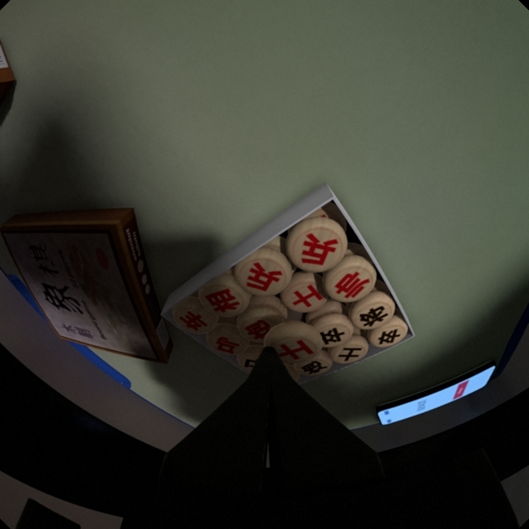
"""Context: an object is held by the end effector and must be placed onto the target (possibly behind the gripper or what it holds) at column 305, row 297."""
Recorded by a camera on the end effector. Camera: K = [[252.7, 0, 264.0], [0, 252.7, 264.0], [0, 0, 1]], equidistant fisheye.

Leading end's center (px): (293, 336)
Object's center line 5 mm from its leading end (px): (293, 345)
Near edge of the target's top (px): (304, 279)

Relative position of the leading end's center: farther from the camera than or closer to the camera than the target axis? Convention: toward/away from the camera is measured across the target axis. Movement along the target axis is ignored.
Farther

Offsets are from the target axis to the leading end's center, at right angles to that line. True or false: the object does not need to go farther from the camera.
True

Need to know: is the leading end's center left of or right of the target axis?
Left

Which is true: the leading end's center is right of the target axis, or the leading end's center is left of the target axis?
Left

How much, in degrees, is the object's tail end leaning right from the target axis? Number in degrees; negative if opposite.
-2.3

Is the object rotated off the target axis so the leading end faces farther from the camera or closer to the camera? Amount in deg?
Closer, 1.0 degrees
